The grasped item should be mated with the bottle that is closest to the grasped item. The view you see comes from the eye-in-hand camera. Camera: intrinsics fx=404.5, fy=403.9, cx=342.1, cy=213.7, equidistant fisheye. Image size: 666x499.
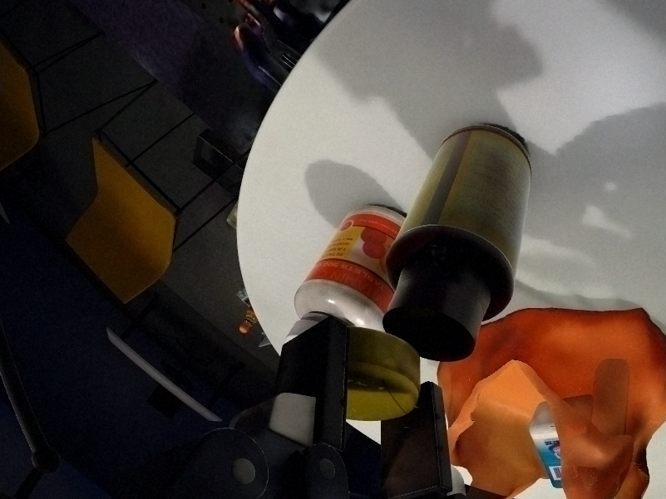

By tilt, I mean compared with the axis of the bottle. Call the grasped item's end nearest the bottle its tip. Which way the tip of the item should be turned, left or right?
It should be turned to the right.

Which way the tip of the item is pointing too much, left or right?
It points too much to the left.

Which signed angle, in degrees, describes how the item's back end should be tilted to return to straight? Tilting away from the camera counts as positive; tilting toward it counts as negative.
+3°

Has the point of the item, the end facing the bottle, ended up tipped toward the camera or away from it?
Away from it

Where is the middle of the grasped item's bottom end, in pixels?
(357, 358)

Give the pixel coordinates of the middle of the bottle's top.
(427, 336)

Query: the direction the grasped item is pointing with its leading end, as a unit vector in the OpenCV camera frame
[0.15, -0.67, 0.73]

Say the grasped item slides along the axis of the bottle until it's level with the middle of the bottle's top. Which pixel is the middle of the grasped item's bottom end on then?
(377, 318)

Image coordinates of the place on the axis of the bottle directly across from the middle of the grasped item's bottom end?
(410, 379)

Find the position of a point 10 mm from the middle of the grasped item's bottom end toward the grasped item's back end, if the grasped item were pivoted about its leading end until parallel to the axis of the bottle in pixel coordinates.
(344, 384)
